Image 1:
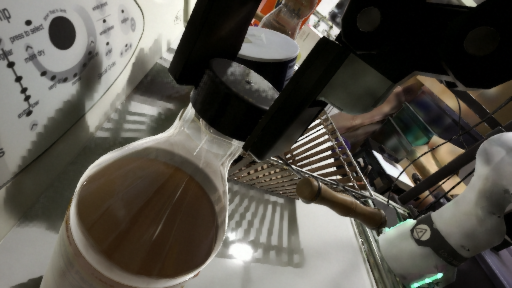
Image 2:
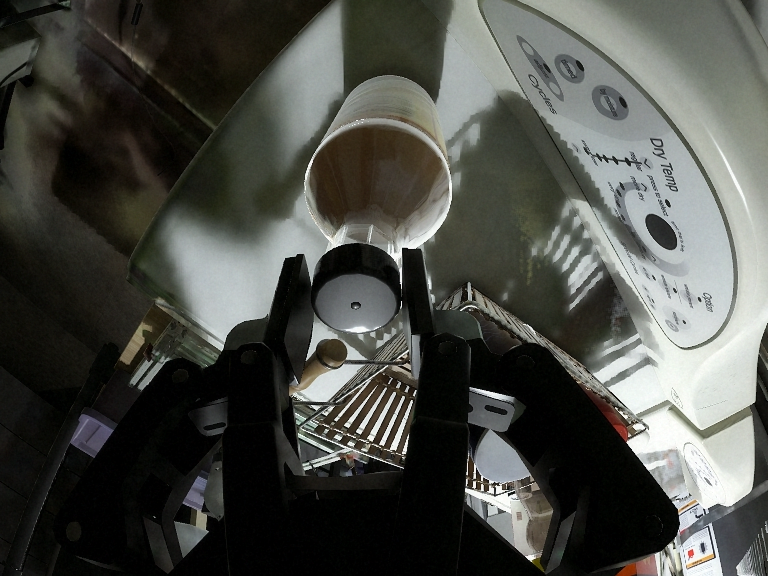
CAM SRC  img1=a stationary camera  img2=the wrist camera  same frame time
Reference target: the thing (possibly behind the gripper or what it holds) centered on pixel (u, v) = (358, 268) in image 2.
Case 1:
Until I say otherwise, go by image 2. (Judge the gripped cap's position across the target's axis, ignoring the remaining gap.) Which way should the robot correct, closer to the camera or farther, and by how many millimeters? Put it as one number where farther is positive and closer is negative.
-2.1 mm

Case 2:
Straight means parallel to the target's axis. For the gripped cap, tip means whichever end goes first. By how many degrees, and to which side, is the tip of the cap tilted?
5° to the left

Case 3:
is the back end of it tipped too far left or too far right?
right
